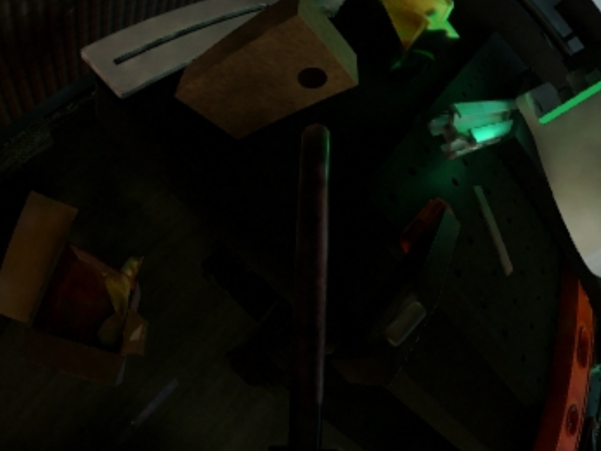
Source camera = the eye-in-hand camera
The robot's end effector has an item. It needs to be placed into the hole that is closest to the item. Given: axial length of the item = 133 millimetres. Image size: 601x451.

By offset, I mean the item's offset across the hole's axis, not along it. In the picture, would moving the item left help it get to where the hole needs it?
Yes
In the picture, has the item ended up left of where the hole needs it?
No
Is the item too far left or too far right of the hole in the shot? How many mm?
Right, 2.3 mm
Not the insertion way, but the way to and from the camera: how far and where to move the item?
3.1 mm closer to the camera
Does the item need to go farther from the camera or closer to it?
Closer to the camera, by 3.1 mm.
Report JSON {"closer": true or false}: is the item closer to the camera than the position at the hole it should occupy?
{"closer": false}
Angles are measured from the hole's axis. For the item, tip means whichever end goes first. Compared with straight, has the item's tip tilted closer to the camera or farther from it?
Closer to the camera.
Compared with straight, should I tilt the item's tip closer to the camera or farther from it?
Farther from the camera.
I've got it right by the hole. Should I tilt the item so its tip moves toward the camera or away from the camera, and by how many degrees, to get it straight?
Tip away from the camera, 6°
